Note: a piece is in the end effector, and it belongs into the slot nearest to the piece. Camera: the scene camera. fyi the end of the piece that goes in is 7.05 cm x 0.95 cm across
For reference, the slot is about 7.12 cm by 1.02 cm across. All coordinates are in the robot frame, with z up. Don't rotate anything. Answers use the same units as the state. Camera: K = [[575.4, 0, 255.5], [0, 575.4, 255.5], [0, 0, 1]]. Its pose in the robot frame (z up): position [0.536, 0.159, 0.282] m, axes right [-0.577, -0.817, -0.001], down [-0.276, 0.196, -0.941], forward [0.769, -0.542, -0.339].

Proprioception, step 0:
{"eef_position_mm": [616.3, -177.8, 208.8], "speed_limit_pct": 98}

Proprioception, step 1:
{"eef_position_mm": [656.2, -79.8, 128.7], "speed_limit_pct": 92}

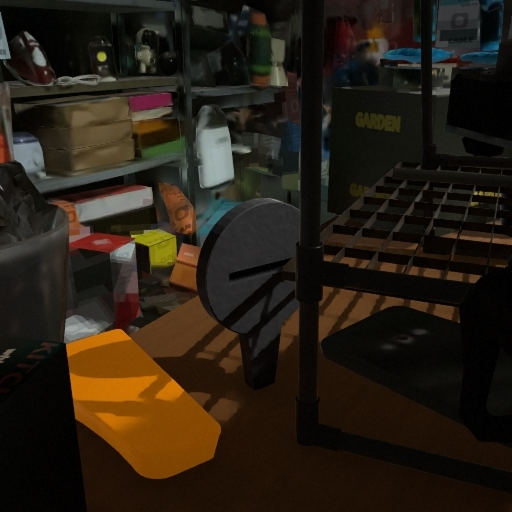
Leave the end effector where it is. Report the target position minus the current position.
[0.0, 0.0, 0.0]
